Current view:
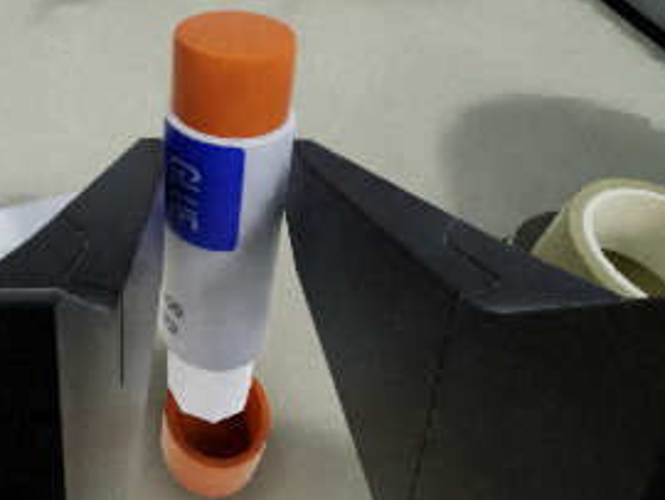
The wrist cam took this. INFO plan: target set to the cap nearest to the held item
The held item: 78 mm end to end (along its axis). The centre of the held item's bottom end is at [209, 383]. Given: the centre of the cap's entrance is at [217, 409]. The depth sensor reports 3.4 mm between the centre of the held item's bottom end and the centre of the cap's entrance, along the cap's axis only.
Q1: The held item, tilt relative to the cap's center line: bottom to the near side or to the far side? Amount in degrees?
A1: near side, 14°
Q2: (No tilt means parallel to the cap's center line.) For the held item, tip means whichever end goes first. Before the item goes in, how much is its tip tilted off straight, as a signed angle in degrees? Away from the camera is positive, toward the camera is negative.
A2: -14°
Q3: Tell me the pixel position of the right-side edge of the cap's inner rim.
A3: [262, 424]
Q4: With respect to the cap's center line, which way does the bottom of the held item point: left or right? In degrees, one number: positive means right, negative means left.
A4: 5
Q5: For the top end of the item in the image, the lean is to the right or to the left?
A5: left
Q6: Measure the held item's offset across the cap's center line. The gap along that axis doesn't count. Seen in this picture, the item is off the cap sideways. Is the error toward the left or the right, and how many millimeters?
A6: Toward the left, 2.7 mm
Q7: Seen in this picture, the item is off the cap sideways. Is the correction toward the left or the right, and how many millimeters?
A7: Toward the right, 2.7 mm
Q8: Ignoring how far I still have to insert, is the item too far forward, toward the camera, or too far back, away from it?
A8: It's too far back.
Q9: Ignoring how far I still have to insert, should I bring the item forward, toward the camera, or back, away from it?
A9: I should bring it forward.
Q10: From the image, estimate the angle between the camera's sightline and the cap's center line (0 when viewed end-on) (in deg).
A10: 22°
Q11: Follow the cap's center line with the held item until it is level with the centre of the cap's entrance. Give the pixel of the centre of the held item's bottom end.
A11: [207, 390]
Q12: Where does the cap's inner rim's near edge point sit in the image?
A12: [207, 458]
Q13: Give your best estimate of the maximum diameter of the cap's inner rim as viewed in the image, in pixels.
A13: 99 px
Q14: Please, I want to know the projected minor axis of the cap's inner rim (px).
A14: 88 px
